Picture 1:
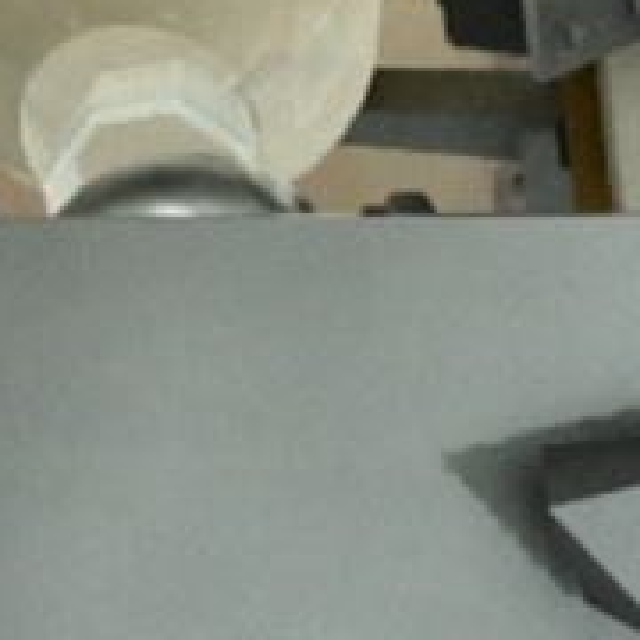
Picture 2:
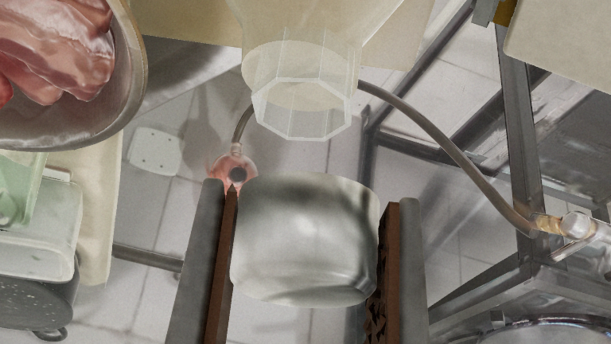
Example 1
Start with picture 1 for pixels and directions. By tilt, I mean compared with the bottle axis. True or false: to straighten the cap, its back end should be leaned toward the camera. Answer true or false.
true

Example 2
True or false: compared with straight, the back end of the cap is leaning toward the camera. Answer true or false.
false

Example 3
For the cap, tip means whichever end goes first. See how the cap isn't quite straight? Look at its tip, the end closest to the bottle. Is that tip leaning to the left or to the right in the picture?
Left

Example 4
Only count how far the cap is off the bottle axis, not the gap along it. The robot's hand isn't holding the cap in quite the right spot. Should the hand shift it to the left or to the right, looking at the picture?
It should shift it to the left.
